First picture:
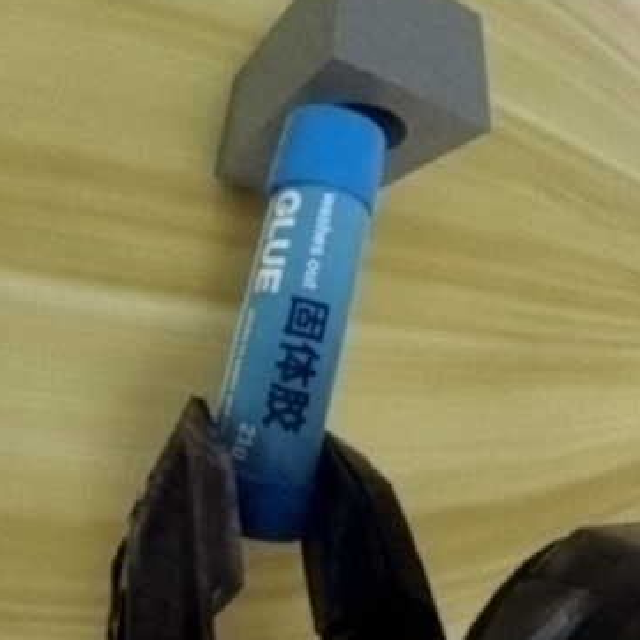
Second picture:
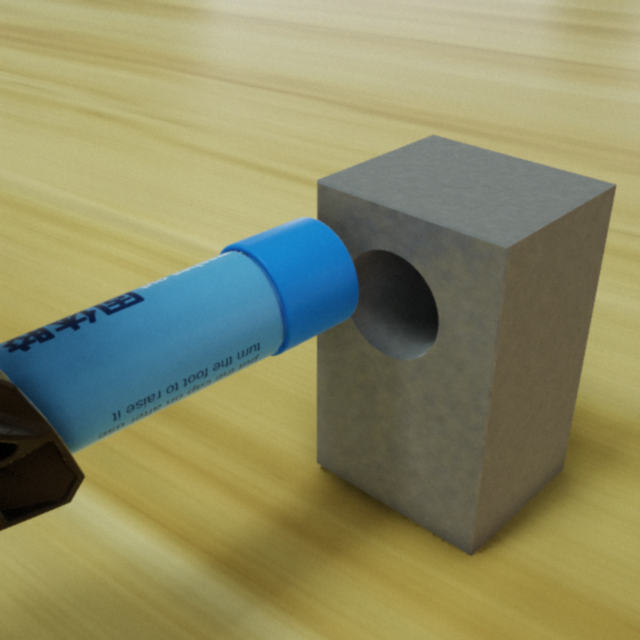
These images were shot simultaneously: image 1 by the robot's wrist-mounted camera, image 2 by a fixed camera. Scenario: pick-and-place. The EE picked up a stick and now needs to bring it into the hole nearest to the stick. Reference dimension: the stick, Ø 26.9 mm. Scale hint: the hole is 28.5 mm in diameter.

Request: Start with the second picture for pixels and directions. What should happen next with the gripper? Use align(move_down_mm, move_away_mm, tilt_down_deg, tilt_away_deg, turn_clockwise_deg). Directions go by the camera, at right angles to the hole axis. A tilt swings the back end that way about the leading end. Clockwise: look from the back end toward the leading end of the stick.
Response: align(15.0, -3.7, 2, -6, 0)
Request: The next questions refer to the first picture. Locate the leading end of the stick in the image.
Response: (335, 134)
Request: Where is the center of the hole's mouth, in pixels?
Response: (358, 129)
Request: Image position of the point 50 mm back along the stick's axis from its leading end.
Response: (291, 321)
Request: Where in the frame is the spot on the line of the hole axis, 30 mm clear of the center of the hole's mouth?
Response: (351, 224)
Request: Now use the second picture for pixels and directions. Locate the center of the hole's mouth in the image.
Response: (389, 305)
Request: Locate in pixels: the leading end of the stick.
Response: (321, 269)
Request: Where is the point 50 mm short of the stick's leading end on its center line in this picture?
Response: (134, 354)
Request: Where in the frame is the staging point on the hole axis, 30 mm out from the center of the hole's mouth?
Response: (301, 355)
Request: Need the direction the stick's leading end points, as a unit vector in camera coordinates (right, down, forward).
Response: [0.75, -0.37, 0.54]
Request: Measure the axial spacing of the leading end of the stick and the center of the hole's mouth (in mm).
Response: 10.6 mm
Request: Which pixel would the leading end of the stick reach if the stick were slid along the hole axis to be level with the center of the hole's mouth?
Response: (351, 255)
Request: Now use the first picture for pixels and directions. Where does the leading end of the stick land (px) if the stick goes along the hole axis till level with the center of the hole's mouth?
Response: (339, 100)
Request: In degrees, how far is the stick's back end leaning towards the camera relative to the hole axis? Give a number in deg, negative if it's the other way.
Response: 1
